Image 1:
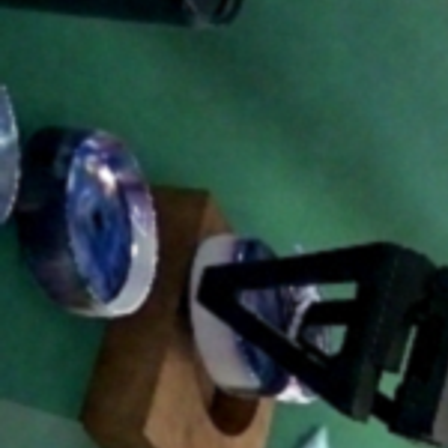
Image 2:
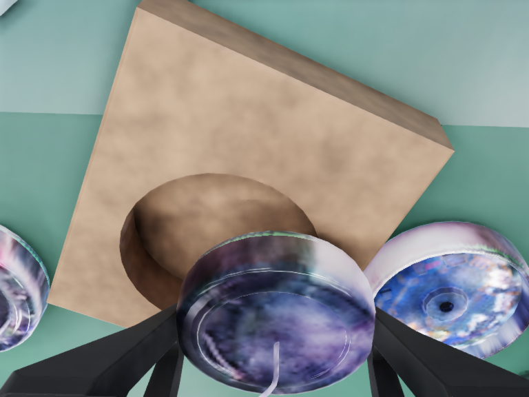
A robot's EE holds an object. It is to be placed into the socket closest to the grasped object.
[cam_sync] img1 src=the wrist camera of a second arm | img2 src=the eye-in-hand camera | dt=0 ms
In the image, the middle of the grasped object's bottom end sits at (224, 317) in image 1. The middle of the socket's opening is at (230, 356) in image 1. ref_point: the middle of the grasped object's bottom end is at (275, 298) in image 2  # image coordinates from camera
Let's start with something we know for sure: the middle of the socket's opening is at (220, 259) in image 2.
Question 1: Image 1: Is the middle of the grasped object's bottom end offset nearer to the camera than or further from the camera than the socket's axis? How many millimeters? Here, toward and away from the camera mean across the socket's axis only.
16 mm nearer
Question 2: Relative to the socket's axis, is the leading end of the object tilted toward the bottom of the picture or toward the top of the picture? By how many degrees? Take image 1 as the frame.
3 degrees down
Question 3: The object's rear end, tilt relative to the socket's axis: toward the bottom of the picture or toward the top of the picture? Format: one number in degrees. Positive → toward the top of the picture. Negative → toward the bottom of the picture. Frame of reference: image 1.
+3
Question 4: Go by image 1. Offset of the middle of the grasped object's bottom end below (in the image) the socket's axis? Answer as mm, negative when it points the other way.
-16
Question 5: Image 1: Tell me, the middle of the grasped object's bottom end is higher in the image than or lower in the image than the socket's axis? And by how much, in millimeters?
16 mm higher
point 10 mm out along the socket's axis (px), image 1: (255, 358)
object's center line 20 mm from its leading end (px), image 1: (276, 318)
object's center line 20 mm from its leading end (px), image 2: (274, 348)
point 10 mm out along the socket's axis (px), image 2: (217, 279)
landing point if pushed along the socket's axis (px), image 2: (276, 287)
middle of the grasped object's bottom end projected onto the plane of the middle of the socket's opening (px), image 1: (211, 316)
